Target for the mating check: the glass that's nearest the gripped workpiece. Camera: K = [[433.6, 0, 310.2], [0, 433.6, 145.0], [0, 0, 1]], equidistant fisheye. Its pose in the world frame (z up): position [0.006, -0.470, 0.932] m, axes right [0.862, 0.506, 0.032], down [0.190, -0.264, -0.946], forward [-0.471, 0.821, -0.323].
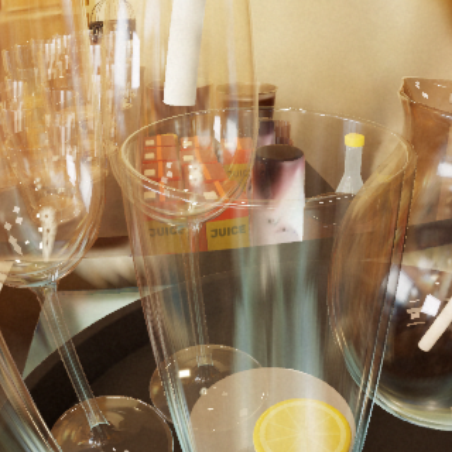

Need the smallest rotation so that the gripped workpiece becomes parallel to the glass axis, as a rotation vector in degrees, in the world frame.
[8, -2, 0]

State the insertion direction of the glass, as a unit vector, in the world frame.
[0.00, 0.00, -1.00]

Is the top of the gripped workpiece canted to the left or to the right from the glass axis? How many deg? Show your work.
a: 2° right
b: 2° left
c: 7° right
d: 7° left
Bottom at [179, 103]
20 mm back along its center line: [187, 22]
If it were straight, that would be at [176, 22]
The difference has a component of 9.5 px to the right
At about 4.07 px/mm, that's 9.5 / 4.07 = 2.3 mm
Its top leans asin(2.3 / 20) = 7° that way, so its bottom points to the left
So: c

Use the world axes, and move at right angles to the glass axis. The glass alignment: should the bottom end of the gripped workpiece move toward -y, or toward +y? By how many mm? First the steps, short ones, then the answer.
Move to the right ≈ 19.5 mm, along [0.74, 0.68, 0.00]
Move further from the camera ≈ -23.8 mm, along [-0.68, 0.74, 0.00]
y: 19.5 × 0.68 + -23.8 × 0.74 = -4.4 mm
So: -y, 4.4 mm

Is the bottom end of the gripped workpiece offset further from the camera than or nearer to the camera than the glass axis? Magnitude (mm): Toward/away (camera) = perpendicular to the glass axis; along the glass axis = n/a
Further, 23.8 mm

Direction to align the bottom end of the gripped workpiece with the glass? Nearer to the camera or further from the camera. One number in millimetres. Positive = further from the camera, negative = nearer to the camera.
-23.8
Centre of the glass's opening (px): [267, 141]
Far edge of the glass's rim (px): [255, 107]
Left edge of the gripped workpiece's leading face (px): [163, 102]
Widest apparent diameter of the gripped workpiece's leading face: 32 px
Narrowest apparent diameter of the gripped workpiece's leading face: 5 px
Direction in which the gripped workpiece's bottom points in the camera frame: [-0.13, 0.97, 0.22]
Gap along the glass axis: 2.9 mm
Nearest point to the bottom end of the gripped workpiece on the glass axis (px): [267, 127]
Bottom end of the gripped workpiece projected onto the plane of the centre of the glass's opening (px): [179, 114]
